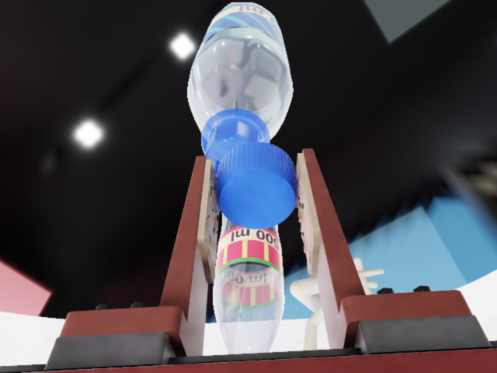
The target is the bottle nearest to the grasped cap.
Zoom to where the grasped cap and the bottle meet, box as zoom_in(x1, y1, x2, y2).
zoom_in(150, 40, 350, 240)
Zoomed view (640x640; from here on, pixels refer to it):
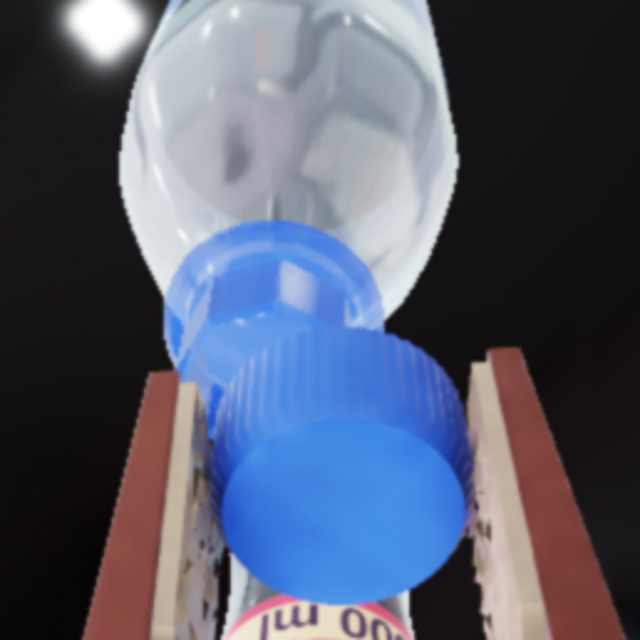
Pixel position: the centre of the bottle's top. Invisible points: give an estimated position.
[268, 384]
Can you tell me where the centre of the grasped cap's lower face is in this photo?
[339, 433]
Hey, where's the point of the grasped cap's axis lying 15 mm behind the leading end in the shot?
[343, 512]
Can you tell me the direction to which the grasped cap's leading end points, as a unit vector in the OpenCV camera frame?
[-0.01, -0.61, 0.79]
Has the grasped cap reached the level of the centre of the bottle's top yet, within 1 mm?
No
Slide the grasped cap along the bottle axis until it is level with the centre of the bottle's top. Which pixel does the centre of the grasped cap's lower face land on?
[339, 370]
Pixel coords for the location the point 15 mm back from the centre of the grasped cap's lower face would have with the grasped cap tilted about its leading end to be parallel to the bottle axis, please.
[340, 505]
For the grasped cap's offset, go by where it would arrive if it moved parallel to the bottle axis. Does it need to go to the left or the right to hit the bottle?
left
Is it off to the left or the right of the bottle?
right
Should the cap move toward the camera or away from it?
away
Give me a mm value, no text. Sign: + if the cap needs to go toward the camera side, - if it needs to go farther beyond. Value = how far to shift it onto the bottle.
-2.6
